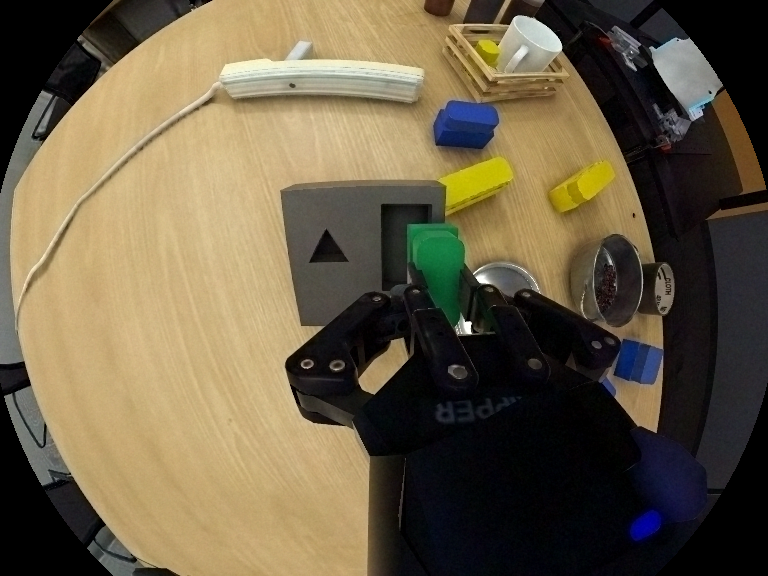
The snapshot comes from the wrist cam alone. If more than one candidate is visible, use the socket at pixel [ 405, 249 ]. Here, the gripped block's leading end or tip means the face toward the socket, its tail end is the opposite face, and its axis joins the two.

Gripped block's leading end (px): [429, 267]
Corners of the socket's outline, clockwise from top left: [380, 203], [432, 204], [427, 290], [381, 291]
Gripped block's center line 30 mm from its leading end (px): [437, 281]
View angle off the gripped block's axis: 20 degrees
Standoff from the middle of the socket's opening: 5.6 mm
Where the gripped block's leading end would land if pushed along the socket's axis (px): [427, 264]
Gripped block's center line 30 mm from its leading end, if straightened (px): [436, 286]
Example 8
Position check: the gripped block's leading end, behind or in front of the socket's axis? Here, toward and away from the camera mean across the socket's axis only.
Behind
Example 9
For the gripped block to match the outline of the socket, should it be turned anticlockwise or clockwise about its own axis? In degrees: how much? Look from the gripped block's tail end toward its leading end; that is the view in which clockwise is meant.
Clockwise, 2 degrees
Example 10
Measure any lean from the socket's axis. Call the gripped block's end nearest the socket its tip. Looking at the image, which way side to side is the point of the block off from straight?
Left
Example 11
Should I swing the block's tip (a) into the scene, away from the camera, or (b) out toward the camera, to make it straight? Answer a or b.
b
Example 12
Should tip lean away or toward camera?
toward
